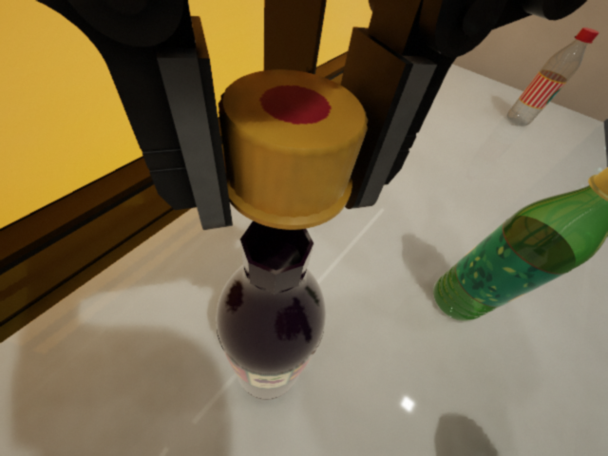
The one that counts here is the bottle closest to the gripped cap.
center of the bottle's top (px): (277, 241)
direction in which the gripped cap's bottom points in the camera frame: [-0.13, 0.59, 0.80]
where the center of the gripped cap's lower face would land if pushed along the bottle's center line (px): (280, 246)
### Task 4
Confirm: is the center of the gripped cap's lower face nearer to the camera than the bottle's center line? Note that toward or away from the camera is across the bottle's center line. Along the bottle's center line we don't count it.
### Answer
yes
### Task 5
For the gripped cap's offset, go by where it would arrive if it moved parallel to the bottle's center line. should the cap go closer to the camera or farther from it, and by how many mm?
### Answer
farther from the camera, 2.2 mm
